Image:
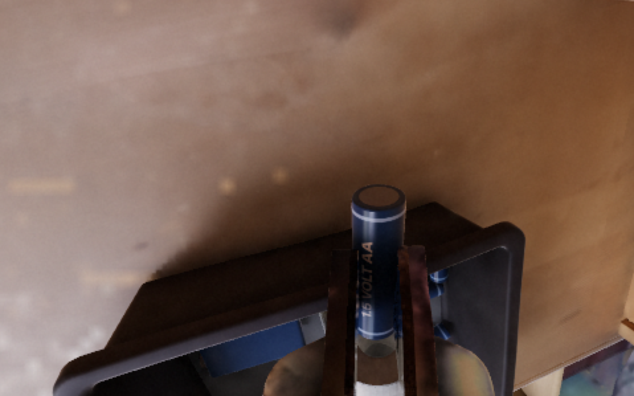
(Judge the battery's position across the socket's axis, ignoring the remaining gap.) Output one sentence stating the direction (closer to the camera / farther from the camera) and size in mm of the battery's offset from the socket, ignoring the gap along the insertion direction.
The battery is 2.9 mm closer to the camera.
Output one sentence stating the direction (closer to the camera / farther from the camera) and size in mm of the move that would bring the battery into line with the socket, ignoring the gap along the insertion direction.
Move it 2.9 mm farther from the camera.
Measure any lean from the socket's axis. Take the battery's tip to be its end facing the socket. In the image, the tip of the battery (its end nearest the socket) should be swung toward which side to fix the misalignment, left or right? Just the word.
right
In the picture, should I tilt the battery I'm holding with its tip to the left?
No
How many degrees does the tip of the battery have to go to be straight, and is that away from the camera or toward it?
13°, away from the camera
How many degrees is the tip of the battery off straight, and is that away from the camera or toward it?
13°, toward the camera
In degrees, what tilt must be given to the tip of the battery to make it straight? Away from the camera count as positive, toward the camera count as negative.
+13°
